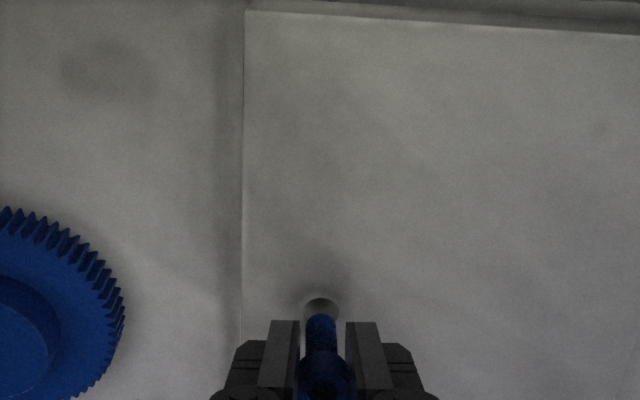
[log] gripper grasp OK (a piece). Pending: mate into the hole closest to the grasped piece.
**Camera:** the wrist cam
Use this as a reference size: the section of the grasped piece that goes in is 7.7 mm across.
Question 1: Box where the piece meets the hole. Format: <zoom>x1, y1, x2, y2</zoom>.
<zoom>230, 230, 400, 400</zoom>
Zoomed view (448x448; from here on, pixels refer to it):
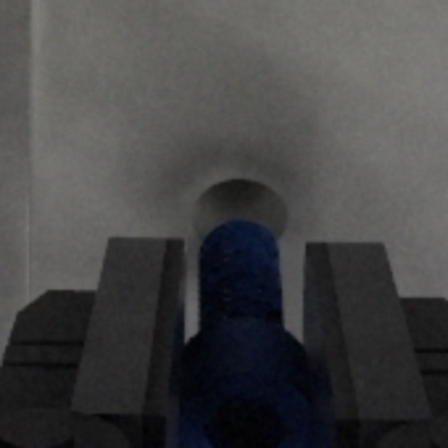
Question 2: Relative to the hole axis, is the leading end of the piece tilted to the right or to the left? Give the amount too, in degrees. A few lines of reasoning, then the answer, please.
Leading end at x=238, y=252
20 mm back along its center line: x=243, y=382
If it were straight, that would be at x=240, y=398
The difference has a component of 3.0 px to the right
At about 11.5 px/mm, that's 3.0 / 11.5 = 0.3 mm
Its rear end leans asin(0.3 / 20) = 1° that way, so its leading end points to the left
Answer: Left, 1°
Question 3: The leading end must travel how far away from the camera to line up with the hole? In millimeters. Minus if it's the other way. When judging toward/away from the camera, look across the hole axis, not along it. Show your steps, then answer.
Leading end at x=238, y=252, hole at x=239, y=219
Gap along the axis ≈ 1.1 mm
Pushed straight in, it lands at x=238, y=245
Its miss has a component of 26.0 px further from the camera
Scale that way ≈ 8.22 px/mm
Offset = 26.0 / 8.22 = 3.2 mm
Answer: -3.2
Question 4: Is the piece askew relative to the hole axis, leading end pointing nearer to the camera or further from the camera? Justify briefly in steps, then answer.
Leading end at x=238, y=252
20 mm back along its center line: x=243, y=382
If it were straight, that would be at x=240, y=398
The difference has a component of 15.6 px nearer to the camera
At about 8.71 px/mm, that's 15.6 / 8.71 = 1.8 mm
Its rear end leans asin(1.8 / 20) = 5° that way, so its leading end points further from the camera
Answer: Further
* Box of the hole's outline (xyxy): [192, 181, 285, 256]
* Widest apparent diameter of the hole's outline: 93 px
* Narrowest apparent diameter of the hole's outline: 74 px
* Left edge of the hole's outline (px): x=192, y=220
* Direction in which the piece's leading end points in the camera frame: [-0.02, -0.39, 0.92]
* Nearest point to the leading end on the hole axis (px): x=239, y=226
